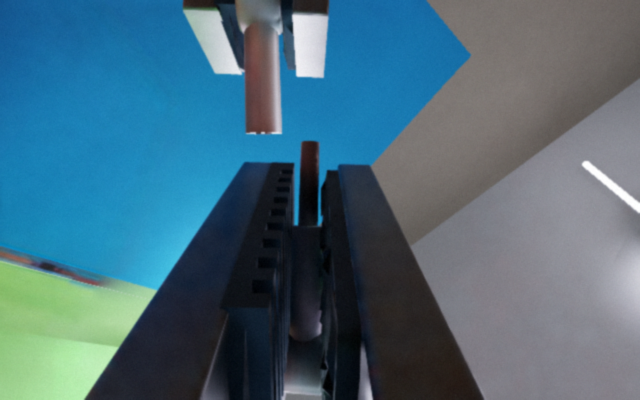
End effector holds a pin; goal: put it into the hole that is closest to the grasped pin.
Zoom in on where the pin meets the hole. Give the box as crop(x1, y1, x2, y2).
crop(190, 110, 410, 330)
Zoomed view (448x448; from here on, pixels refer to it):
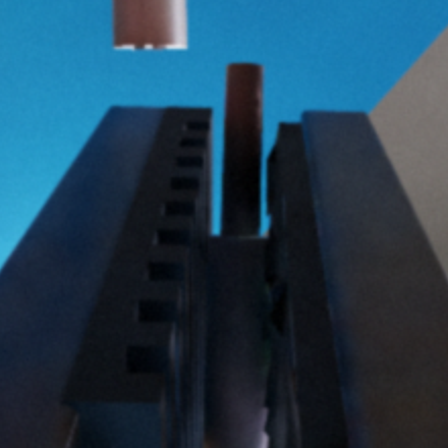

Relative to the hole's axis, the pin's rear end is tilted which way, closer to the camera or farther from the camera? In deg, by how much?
6 degrees closer

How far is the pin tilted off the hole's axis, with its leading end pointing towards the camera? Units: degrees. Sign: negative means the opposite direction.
-6

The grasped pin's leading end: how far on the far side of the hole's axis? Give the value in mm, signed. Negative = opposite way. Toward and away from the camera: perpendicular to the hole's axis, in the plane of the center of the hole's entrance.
-2.4

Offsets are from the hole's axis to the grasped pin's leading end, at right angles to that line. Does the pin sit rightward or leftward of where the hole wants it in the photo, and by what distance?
Rightward, 8.2 mm

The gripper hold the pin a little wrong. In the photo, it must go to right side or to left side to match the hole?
Left side
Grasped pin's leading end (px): (245, 62)
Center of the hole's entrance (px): (150, 46)
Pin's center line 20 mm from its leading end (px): (238, 297)
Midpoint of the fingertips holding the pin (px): (236, 232)
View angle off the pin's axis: 80 degrees
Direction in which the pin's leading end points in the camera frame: [0.03, -1.00, 0.03]
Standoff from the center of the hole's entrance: 1.3 mm
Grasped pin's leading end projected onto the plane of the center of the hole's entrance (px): (245, 47)
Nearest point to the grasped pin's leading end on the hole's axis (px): (150, 60)
